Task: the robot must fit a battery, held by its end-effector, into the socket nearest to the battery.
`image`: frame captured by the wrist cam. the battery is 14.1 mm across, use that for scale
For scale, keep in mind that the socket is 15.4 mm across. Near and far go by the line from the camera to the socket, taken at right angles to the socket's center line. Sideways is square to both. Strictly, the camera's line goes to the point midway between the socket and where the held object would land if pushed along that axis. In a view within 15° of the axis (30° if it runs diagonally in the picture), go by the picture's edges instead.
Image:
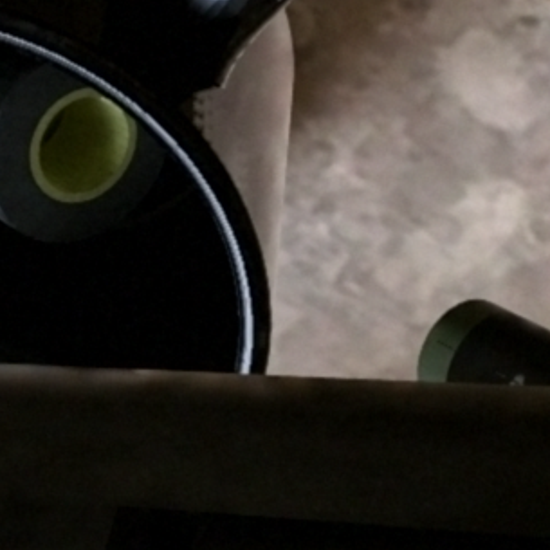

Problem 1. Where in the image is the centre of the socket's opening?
(84, 145)
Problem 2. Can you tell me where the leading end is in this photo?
(455, 351)
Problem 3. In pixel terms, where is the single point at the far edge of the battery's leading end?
(489, 370)
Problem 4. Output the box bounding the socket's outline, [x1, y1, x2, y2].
[38, 96, 128, 193]
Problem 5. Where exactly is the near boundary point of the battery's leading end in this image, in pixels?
(418, 331)
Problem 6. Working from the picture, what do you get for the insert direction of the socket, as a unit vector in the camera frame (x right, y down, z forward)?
[-0.73, -0.30, 0.62]
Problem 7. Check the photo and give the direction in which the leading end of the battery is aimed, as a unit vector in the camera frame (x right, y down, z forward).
[-0.65, -0.22, 0.73]
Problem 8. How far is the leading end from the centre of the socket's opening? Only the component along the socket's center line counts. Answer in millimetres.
74 mm
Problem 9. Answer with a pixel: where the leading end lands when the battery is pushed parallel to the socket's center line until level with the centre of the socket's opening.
(101, 154)
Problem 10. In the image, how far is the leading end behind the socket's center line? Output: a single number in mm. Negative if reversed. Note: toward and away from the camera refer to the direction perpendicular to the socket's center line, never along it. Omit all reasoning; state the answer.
4
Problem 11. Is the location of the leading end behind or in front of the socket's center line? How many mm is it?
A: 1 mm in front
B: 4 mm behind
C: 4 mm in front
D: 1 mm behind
B
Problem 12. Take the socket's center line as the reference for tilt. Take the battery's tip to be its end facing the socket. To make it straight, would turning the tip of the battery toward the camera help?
Yes
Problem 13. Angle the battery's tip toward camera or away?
toward
